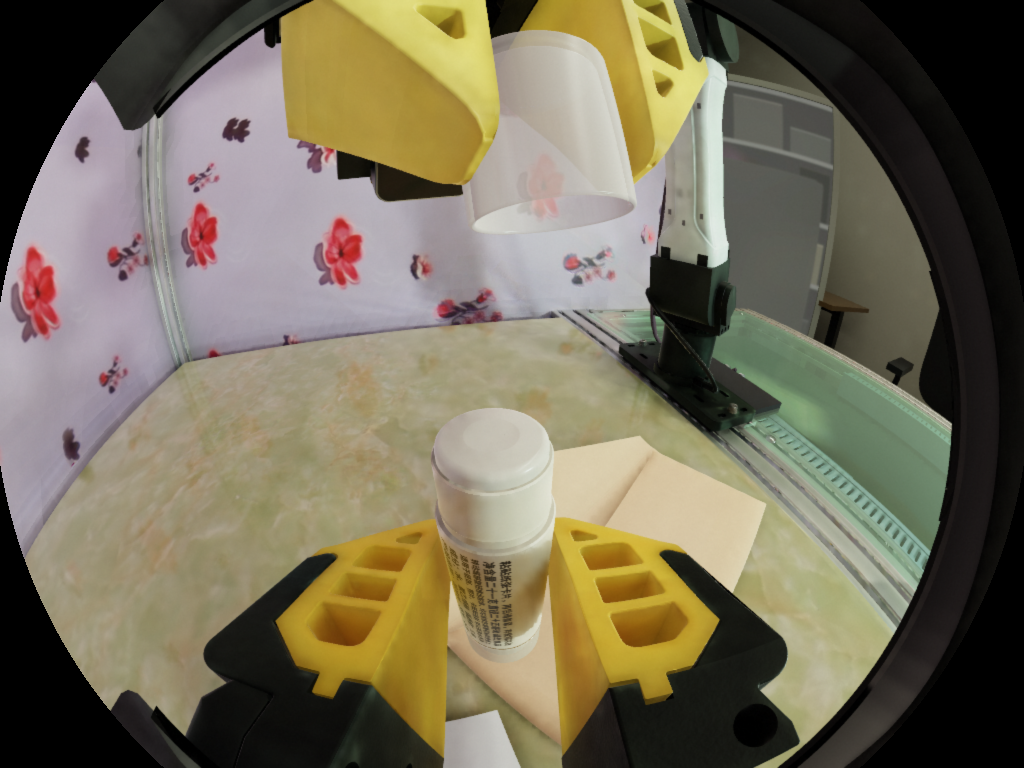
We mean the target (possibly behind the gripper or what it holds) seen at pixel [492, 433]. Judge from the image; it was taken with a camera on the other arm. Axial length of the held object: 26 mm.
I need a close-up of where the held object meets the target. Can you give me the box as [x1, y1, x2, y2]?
[180, 0, 800, 620]
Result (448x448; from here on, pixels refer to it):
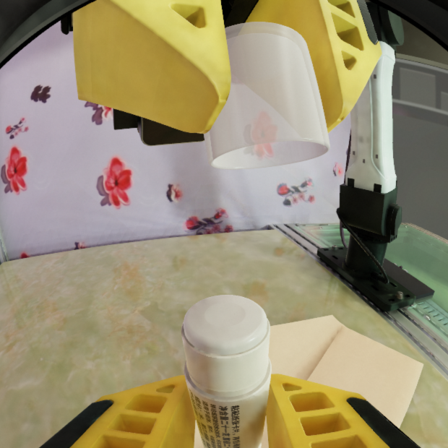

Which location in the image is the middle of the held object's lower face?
(269,157)

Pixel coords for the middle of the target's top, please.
(225,313)

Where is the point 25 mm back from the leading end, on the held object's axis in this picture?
(251,59)

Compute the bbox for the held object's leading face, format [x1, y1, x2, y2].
[208, 140, 330, 170]

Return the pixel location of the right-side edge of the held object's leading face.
(327,153)

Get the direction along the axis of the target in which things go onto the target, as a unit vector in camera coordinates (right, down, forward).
[-0.01, 0.88, 0.47]

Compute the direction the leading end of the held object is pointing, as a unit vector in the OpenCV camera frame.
[0.14, 0.96, 0.24]

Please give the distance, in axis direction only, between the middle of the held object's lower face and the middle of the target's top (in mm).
35.8 mm

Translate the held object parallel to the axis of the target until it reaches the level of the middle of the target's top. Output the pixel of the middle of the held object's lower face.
(262,304)

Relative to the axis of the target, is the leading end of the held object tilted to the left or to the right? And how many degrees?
Right, 9.1°

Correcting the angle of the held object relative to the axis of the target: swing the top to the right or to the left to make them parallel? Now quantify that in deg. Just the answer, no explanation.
Right, 9.1°

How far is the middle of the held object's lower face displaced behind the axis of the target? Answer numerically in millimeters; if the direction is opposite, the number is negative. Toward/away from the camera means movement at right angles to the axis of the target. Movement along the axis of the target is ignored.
4.4

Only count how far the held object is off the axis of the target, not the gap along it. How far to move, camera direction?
4.4 mm toward the camera.

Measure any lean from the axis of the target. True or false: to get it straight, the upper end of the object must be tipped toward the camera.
True

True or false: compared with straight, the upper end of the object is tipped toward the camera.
False

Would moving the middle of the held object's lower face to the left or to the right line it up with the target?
Left

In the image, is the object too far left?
No
